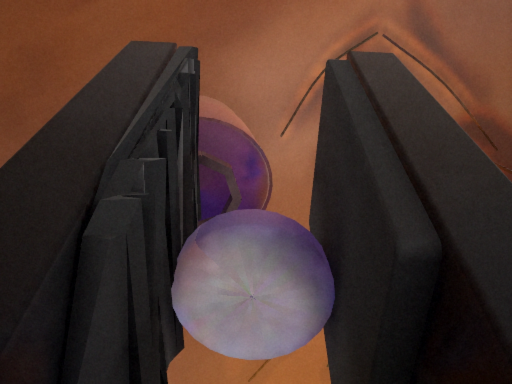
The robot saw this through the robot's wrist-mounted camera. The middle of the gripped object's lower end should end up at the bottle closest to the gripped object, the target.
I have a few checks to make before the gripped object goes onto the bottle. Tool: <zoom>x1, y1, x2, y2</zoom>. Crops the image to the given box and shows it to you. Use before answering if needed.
<zoom>140, 100, 390, 350</zoom>
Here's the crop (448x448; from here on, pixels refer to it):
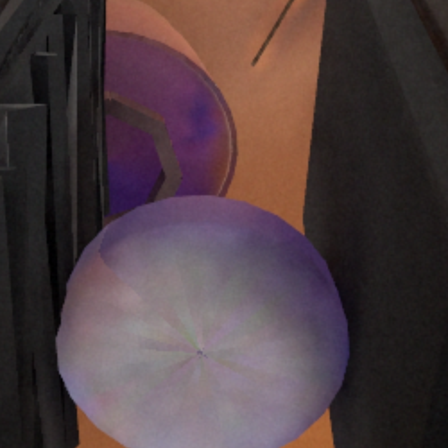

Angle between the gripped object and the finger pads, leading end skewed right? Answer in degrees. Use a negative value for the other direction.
0

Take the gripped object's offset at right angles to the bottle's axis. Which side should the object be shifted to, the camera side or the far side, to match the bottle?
The camera side, 3 mm.

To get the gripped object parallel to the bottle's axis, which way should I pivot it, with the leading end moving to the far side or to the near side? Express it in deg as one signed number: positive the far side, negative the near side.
-3

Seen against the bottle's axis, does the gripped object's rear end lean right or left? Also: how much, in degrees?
left, 6°

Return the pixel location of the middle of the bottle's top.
(105, 174)

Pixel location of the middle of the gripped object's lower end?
(202, 306)

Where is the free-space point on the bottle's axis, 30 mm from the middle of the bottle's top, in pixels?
(109, 314)

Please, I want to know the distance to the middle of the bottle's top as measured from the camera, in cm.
8.5 cm

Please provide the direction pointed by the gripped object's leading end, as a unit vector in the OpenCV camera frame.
[0.00, -0.23, 0.97]

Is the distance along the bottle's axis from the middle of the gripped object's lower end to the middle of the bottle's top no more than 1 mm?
no

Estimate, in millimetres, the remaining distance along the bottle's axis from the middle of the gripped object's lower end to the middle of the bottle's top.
23 mm

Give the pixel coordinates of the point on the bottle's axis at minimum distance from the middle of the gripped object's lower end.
(108, 271)

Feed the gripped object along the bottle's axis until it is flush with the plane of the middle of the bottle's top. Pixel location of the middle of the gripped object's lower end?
(176, 201)
